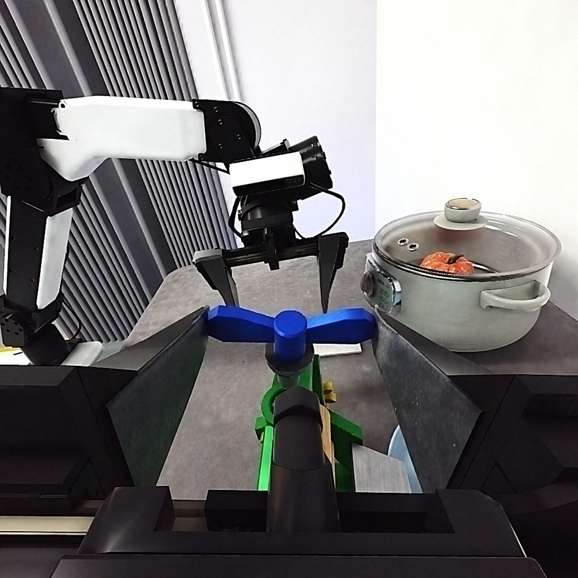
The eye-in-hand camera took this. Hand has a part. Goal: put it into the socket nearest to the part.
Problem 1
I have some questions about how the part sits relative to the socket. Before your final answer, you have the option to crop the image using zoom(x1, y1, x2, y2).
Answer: zoom(210, 320, 370, 480)
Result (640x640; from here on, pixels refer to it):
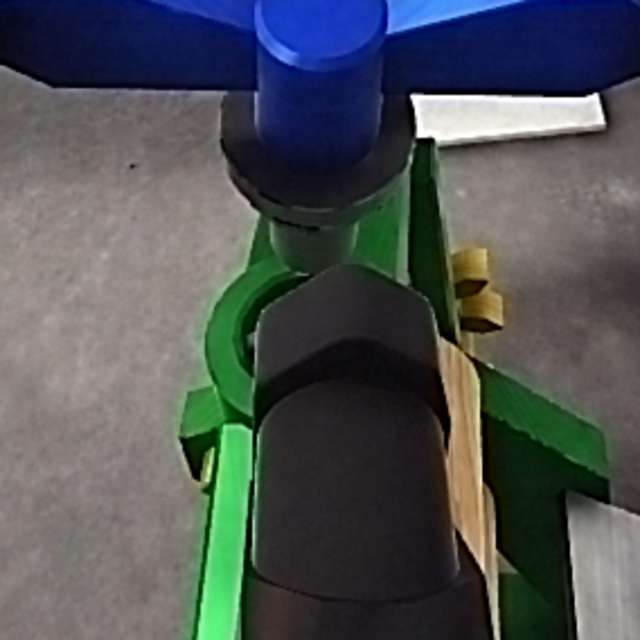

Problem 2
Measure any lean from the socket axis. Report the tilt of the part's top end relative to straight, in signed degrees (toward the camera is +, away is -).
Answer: +16°

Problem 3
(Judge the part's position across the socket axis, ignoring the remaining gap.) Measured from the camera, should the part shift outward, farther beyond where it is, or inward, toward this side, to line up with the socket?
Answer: Inward

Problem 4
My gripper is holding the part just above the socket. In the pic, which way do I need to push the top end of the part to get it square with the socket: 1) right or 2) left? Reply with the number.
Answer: 2

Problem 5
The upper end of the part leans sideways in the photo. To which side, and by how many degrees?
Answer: Right, 6°

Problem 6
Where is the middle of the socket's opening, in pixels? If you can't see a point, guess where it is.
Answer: (305, 327)

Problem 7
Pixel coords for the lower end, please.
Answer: (313, 238)

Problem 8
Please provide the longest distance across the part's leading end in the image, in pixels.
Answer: 86 px

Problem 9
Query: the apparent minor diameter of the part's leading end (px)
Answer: 80 px

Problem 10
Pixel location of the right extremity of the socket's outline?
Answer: (373, 309)

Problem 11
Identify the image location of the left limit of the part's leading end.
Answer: (270, 246)

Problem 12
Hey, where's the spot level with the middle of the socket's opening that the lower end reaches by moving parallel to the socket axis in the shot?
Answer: (328, 309)
